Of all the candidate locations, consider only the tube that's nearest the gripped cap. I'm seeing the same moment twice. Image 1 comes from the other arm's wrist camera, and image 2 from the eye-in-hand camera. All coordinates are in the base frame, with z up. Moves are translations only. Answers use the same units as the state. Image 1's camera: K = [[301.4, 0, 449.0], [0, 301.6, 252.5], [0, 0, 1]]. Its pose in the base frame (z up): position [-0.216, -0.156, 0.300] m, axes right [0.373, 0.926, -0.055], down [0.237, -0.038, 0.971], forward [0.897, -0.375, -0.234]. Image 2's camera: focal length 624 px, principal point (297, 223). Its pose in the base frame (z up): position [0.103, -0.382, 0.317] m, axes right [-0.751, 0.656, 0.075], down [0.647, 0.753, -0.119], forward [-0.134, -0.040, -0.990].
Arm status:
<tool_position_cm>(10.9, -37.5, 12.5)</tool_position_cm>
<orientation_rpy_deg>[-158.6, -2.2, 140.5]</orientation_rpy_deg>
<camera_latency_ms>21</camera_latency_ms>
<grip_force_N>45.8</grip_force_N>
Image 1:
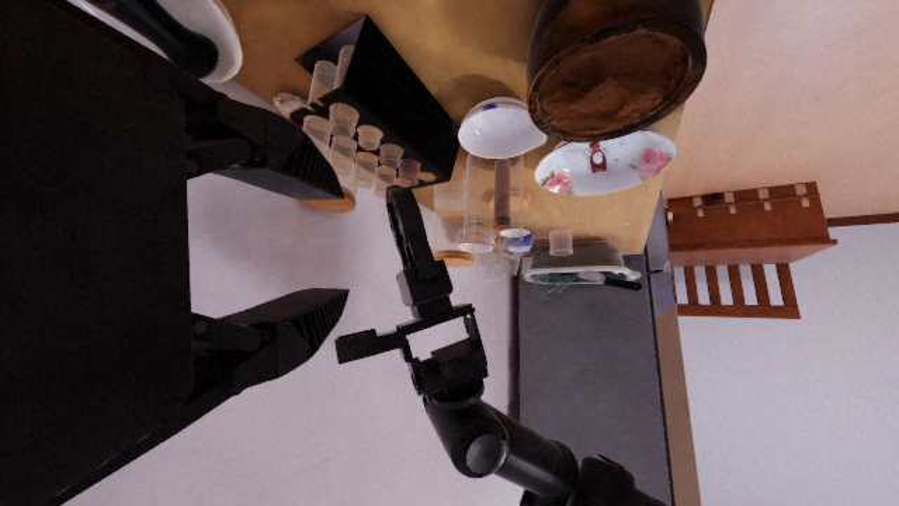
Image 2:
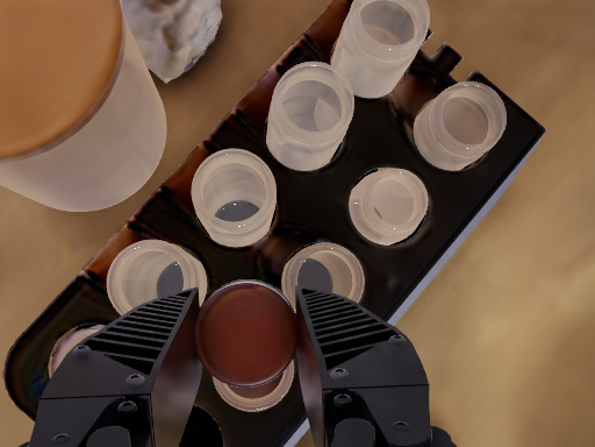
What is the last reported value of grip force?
45.8 N

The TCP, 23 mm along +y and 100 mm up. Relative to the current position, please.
(0.0, 2.3, 10.0)
